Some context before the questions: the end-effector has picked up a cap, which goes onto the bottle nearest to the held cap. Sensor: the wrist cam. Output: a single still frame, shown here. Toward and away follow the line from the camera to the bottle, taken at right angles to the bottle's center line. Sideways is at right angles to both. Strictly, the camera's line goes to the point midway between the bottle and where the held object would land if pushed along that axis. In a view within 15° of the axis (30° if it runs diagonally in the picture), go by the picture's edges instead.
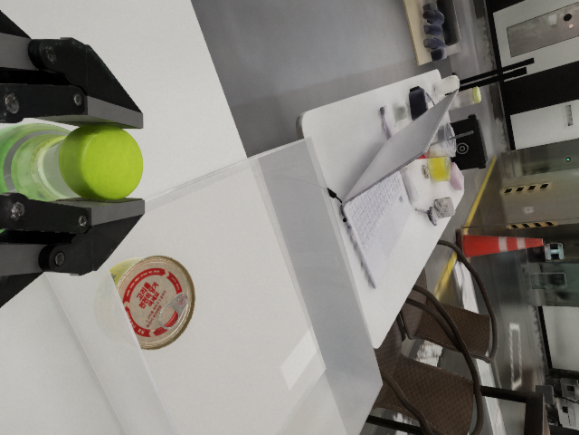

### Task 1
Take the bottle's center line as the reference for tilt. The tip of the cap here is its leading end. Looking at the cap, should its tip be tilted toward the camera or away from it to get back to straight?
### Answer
away
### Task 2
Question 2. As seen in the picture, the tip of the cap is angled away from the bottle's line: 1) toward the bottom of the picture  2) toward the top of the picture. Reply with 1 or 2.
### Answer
2
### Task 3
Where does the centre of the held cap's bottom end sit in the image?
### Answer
x=94, y=162
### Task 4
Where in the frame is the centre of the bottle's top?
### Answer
x=87, y=164
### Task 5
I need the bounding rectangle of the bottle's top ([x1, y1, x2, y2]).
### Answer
[53, 134, 117, 195]
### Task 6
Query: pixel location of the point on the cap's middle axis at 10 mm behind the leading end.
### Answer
x=112, y=163
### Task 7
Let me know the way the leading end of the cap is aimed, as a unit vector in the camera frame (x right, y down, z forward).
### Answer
[-0.90, -0.08, 0.43]
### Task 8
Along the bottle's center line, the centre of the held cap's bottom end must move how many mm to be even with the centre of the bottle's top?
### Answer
6.5 mm
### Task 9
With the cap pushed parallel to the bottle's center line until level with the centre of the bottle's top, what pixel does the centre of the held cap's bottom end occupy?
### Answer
x=87, y=165
